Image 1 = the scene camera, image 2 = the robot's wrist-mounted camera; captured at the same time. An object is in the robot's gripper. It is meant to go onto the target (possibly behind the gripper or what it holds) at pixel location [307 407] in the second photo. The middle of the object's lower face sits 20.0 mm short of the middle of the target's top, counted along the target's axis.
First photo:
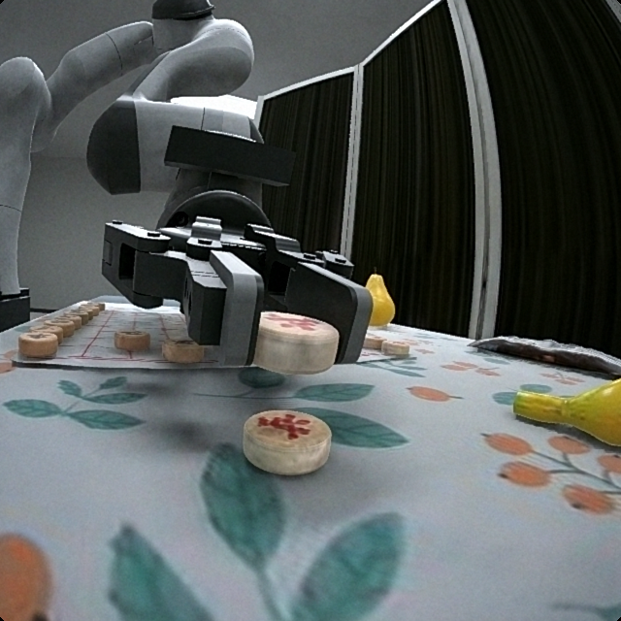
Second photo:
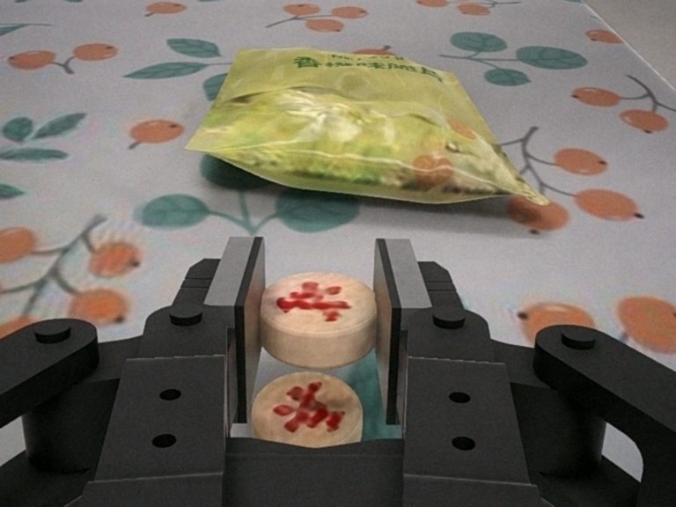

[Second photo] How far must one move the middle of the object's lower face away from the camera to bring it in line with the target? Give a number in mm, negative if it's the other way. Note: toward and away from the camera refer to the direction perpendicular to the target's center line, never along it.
-0.1

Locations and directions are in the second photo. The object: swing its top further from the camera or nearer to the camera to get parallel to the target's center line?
Nearer
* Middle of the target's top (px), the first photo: [288, 425]
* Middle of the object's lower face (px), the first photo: [286, 357]
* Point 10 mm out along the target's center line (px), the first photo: [291, 392]
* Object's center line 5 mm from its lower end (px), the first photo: [289, 339]
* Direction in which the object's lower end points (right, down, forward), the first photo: [-0.16, 0.97, 0.17]
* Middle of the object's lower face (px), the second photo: [318, 338]
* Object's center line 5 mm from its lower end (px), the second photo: [318, 317]
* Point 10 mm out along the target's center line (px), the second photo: [307, 373]
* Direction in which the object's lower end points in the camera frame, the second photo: [-0.02, 0.89, 0.45]
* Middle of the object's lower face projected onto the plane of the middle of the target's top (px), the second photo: [317, 407]
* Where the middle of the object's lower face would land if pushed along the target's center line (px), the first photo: [280, 426]

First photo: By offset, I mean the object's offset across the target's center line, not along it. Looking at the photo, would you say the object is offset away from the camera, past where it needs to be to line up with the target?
No

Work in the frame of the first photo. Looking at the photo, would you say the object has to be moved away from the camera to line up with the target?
Yes
